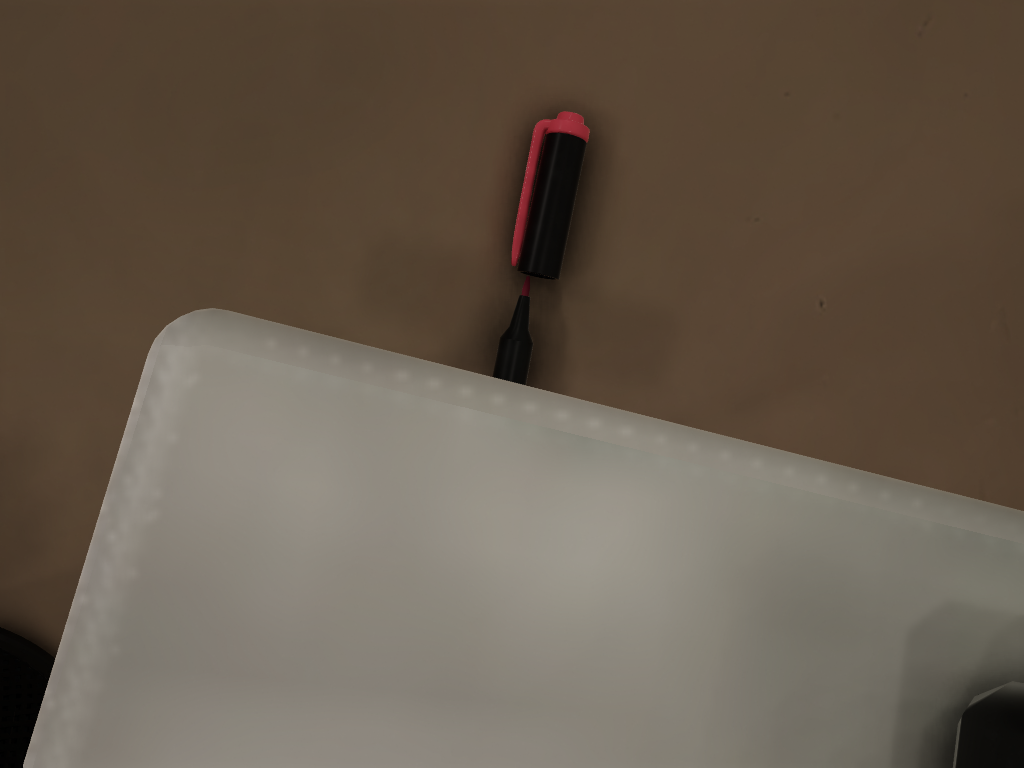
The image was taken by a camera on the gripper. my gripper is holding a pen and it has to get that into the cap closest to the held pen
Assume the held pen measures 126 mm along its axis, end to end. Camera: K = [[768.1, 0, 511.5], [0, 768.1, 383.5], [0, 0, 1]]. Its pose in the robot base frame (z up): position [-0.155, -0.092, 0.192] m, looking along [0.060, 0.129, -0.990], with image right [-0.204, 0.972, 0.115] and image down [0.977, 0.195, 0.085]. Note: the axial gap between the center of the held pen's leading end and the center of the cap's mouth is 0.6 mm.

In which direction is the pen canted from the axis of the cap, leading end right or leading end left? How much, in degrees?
1.3° left
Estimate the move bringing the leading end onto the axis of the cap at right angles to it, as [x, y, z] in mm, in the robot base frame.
[0.0, 2.4, -1.3]
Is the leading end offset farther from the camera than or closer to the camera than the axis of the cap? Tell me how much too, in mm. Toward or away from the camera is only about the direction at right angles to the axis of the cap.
Unclear from this view: somewhere between 7.0 mm closer and 5.0 mm farther. A closer look or another angle would help.
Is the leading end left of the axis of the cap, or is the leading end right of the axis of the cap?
left
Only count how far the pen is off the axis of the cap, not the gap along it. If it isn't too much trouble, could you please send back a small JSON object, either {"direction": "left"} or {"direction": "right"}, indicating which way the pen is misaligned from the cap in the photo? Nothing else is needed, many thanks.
{"direction": "left"}
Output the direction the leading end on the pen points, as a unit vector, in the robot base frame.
[-1.00, -0.02, -0.01]
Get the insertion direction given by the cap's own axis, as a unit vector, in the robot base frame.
[-1.00, 0.00, 0.00]
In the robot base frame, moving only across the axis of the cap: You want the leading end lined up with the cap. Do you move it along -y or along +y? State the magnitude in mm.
2.4 mm +y
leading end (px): (528, 275)
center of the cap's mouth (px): (537, 275)
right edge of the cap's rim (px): (555, 279)
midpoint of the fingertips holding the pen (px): (457, 658)
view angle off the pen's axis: 85.0°
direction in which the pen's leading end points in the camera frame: [0.18, -0.98, -0.05]
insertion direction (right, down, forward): [0.20, -0.98, -0.06]
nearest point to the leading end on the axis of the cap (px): (537, 278)
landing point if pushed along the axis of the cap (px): (529, 273)
